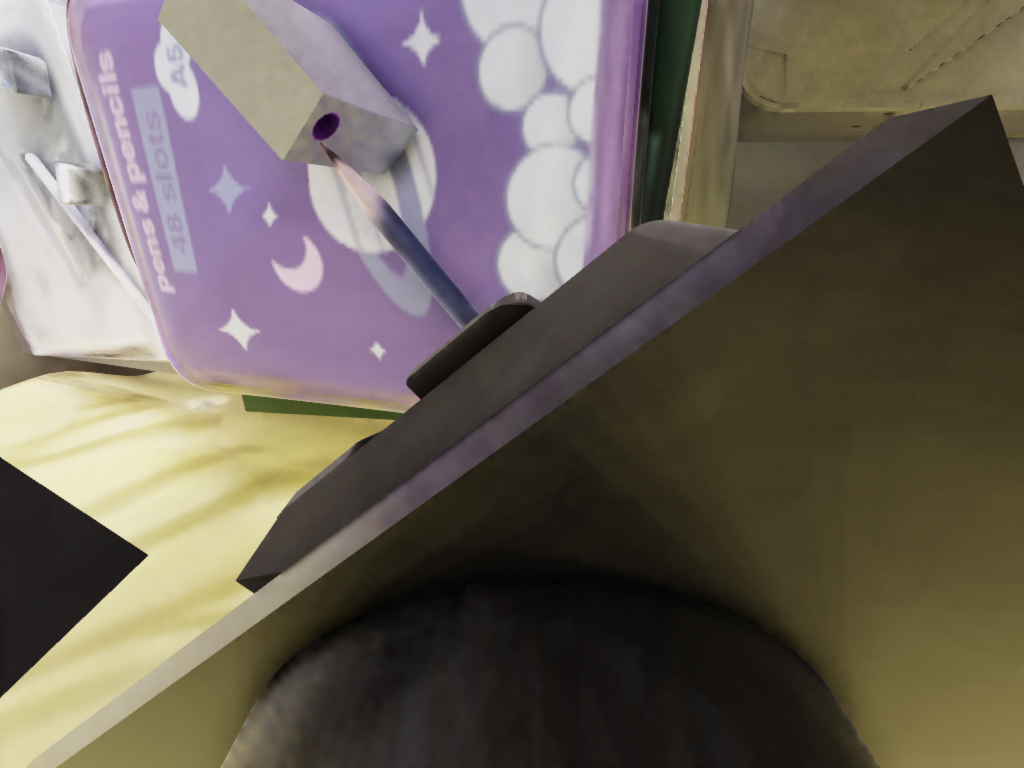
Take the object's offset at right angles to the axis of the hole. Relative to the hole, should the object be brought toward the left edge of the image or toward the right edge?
It should be brought toward the right edge.

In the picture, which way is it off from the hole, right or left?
left

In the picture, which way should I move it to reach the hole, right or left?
right

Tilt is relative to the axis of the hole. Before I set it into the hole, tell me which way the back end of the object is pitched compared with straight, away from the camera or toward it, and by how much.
Away from the camera by 3.3°

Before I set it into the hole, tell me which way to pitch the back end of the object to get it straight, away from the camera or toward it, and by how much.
Toward the camera by 3.3°

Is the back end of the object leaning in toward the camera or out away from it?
away
